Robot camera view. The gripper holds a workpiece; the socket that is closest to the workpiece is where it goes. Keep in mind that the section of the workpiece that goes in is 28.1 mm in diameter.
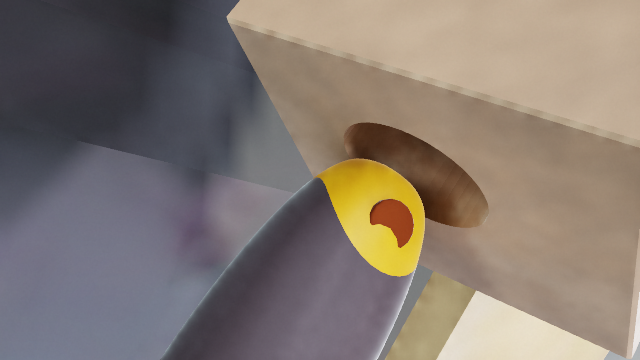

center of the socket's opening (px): [413, 177]
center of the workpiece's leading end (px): [390, 178]
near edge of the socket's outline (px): [434, 147]
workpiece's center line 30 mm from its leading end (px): [298, 316]
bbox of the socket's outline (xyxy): [344, 122, 488, 227]
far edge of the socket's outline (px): [396, 202]
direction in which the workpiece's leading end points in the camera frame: [0.54, -0.78, 0.32]
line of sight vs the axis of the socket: 67°
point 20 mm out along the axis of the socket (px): [353, 271]
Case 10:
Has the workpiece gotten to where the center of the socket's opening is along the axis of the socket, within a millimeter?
yes
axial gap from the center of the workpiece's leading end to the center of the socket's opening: 0 mm
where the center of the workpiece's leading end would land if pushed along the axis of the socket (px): [391, 176]
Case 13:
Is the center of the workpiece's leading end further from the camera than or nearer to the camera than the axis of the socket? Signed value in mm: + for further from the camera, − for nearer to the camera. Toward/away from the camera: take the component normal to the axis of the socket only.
5
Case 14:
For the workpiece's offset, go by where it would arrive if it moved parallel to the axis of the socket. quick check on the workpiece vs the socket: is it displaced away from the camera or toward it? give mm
away from the camera, 5 mm
